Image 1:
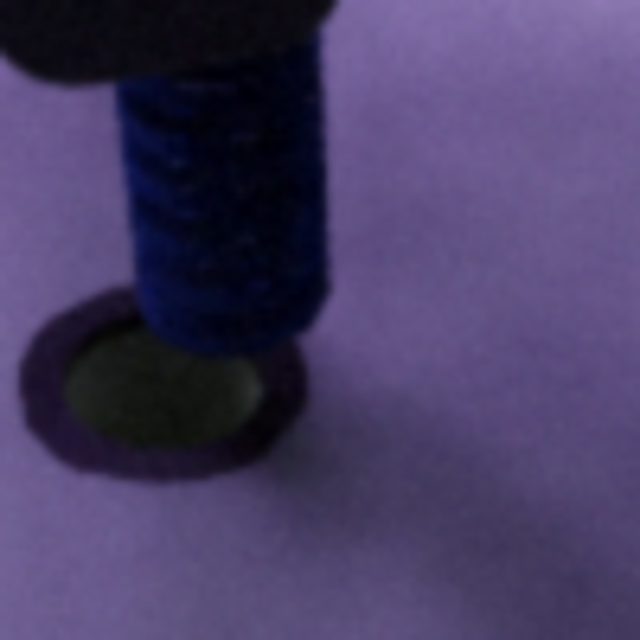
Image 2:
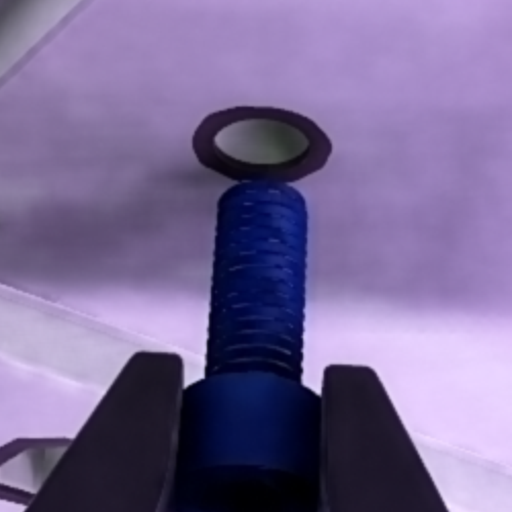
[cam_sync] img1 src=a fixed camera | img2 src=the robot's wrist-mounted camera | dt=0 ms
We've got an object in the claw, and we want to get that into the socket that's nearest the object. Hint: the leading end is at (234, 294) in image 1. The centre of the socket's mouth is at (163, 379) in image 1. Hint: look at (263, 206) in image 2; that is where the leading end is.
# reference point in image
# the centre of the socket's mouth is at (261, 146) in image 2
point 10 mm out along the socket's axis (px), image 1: (160, 202)
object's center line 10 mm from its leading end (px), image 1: (220, 109)
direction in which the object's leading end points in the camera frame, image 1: [-0.04, 0.60, 0.80]
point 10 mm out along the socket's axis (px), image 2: (257, 242)
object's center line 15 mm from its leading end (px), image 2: (254, 353)
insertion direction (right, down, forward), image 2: [0.04, -0.76, 0.65]
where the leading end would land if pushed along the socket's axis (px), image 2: (264, 165)
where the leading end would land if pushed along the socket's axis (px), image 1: (233, 368)
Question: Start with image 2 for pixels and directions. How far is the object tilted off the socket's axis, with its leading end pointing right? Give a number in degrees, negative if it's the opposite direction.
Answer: 1
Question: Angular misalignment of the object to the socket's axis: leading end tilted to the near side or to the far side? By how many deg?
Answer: 4° to the far side
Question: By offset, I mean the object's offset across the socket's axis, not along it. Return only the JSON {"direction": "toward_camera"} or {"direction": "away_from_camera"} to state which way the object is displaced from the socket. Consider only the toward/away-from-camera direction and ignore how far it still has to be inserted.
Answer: {"direction": "away_from_camera"}
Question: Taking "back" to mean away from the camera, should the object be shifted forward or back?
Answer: forward
